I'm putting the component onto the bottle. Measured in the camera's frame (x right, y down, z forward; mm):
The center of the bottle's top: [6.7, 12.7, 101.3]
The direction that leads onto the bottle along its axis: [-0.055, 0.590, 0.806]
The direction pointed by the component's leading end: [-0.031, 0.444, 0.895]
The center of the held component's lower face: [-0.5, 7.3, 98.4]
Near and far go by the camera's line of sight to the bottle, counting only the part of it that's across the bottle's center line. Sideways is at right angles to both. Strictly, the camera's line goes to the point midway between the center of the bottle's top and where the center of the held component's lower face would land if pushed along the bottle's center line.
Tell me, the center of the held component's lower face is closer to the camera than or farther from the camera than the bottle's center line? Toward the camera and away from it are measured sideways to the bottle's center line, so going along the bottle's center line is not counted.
Farther
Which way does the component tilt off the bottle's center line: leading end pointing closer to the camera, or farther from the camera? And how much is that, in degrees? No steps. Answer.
Farther, 10 deg
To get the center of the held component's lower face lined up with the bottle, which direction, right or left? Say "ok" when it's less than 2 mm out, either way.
Right
